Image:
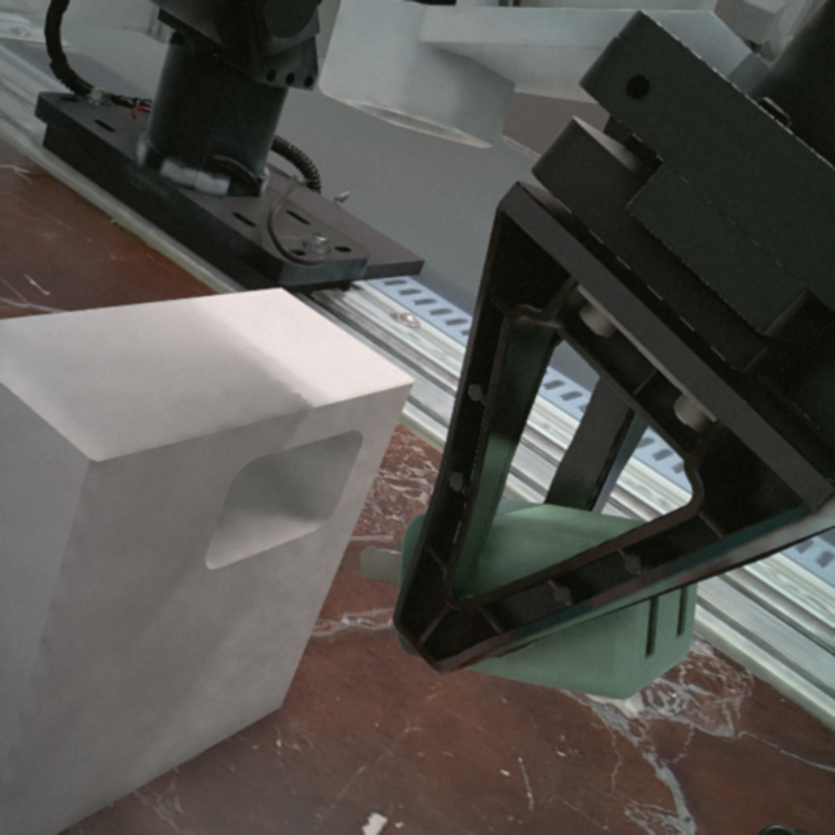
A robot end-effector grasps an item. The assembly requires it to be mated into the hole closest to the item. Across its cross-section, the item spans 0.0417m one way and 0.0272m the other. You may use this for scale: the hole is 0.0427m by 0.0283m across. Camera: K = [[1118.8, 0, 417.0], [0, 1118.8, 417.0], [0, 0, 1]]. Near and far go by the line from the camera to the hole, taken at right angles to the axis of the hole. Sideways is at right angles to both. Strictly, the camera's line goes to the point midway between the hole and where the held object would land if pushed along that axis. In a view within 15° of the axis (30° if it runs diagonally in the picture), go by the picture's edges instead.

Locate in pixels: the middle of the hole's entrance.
(288, 497)
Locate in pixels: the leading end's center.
(378, 556)
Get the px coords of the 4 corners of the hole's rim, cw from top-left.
(237, 463), (369, 425), (329, 525), (198, 576)
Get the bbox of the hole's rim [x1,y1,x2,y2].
[198, 425, 369, 576]
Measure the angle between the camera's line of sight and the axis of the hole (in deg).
63
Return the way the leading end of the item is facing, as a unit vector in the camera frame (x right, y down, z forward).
[-0.86, -0.10, 0.49]
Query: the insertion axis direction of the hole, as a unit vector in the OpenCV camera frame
[-0.74, -0.52, 0.42]
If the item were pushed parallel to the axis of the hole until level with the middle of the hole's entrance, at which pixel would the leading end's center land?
(290, 487)
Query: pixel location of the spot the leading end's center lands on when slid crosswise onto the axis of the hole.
(375, 566)
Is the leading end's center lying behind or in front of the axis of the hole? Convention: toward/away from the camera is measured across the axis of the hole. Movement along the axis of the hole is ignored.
in front
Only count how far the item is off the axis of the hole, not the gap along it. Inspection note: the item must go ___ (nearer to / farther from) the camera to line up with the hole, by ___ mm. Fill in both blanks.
Farther from, 2 mm
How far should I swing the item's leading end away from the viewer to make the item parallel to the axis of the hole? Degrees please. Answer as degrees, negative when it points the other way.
-12
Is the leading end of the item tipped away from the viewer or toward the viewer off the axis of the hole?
away
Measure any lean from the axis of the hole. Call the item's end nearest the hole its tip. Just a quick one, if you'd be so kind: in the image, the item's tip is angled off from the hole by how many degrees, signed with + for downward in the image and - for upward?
+23°
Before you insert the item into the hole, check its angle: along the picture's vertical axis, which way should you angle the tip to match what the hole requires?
Up
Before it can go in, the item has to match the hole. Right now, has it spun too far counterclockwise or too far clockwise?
clockwise
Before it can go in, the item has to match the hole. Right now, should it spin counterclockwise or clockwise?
counterclockwise
